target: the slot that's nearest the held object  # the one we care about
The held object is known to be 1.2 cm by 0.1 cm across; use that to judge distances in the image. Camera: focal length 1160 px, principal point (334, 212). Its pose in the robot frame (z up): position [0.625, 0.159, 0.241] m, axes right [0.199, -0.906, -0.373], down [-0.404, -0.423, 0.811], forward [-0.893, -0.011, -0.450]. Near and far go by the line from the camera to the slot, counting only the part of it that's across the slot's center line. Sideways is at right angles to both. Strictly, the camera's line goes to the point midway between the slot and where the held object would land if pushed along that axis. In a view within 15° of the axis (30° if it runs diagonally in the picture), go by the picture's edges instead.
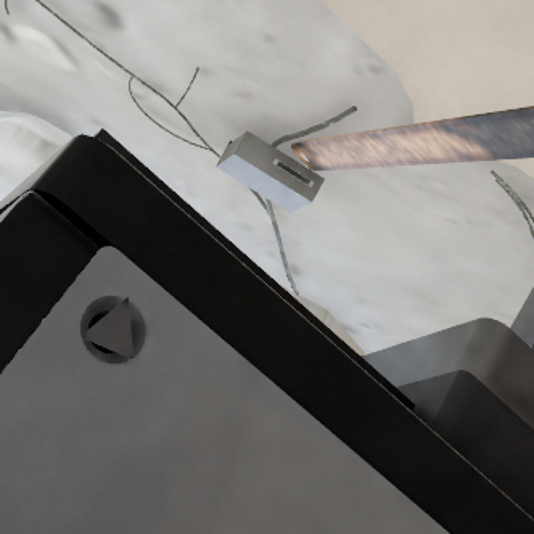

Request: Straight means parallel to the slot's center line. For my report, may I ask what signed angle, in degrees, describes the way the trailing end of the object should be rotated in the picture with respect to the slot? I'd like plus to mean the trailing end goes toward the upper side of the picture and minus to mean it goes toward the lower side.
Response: +6.6°

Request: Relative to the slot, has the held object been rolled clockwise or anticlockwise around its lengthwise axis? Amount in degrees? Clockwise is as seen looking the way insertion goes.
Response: Clockwise, 15.9°

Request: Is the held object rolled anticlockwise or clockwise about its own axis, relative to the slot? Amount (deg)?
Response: Clockwise, 15.9°

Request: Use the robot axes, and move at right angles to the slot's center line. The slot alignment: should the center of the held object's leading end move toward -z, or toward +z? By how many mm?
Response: +z, 5 mm

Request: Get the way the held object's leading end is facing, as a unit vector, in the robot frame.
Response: [-0.90, 0.28, -0.32]

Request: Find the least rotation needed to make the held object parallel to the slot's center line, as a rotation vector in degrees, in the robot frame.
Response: [1, 6, 4]

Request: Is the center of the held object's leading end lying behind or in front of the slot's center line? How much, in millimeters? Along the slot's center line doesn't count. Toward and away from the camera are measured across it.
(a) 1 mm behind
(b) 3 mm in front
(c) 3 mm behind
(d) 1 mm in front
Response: c

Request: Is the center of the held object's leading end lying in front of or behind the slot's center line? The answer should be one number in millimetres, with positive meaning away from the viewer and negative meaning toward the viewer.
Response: 3
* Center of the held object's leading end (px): (299, 157)
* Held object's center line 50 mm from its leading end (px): (348, 152)
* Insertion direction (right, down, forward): [-0.31, 0.11, 0.95]
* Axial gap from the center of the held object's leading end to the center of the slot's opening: 3 mm
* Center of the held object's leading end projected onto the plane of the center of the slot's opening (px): (296, 158)
